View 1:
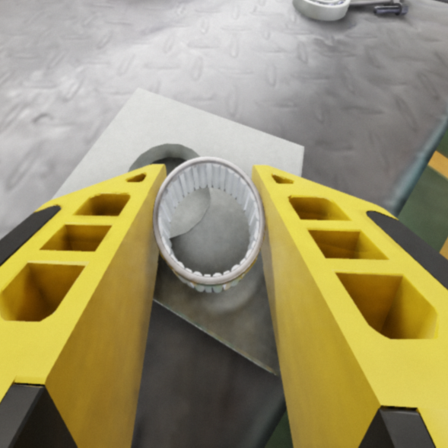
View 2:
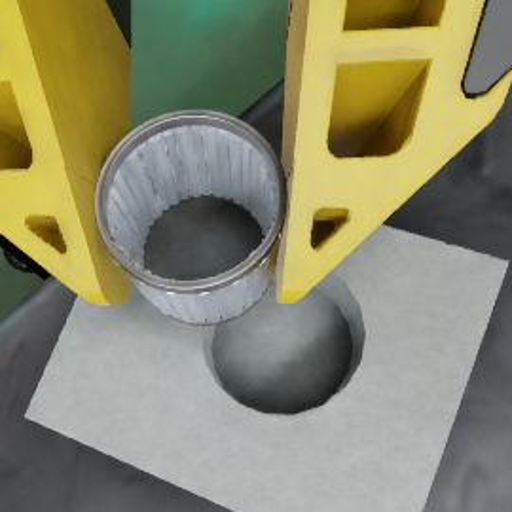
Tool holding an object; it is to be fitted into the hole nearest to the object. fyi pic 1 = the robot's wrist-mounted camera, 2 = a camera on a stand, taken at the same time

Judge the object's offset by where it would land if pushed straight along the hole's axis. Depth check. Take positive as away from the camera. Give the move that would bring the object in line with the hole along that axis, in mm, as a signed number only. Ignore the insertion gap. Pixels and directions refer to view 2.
-20.0
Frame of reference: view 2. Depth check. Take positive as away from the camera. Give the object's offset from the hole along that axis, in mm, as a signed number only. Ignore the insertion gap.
+20.0
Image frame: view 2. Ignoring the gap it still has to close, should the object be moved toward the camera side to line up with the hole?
Yes
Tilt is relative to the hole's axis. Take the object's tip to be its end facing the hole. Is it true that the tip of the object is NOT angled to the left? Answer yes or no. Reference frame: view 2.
no
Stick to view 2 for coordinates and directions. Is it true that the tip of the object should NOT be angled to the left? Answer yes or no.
yes
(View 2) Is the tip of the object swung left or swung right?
It's swung left.
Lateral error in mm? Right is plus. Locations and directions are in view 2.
-12.3 mm
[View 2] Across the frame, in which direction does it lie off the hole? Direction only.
left
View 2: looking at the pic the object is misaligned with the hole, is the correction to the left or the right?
to the right
